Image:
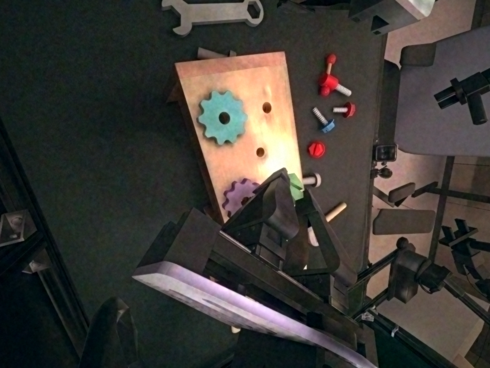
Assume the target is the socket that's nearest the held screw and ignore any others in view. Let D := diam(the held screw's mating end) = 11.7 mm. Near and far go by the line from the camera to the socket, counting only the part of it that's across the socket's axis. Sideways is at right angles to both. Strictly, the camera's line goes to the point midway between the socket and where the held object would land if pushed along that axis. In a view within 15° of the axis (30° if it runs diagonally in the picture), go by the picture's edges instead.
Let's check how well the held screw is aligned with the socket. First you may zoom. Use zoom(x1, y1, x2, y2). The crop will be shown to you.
zoom(190, 140, 290, 240)
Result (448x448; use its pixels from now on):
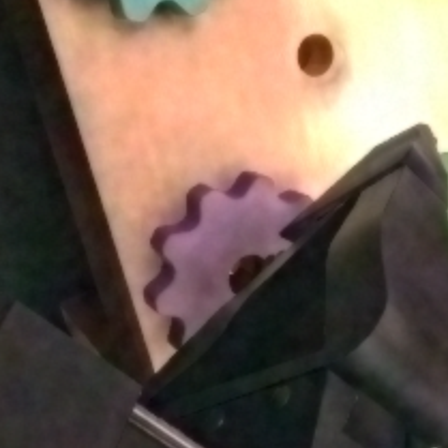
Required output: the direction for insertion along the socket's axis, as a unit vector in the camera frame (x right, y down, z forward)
[-0.46, -0.19, 0.87]
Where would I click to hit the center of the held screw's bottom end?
(274, 275)
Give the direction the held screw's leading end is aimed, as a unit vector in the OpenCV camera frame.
[-0.65, 0.31, 0.70]
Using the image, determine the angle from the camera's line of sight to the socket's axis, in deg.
33
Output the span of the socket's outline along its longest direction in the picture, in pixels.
46
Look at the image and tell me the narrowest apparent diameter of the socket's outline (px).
38
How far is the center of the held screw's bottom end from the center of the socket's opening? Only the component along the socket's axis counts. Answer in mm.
12 mm
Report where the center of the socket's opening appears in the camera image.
(249, 277)
